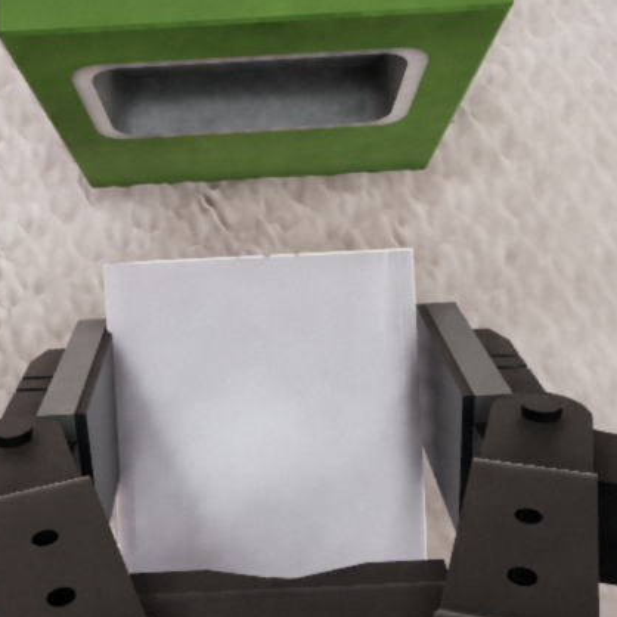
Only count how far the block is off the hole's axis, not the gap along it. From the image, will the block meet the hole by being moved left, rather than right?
Yes
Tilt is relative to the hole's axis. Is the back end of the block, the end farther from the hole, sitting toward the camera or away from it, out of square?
Away from it
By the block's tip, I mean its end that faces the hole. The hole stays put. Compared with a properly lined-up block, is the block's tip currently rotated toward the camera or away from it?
The tip is rotated 14° toward the camera.
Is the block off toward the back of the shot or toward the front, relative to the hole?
Toward the front
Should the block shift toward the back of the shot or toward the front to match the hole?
Toward the back
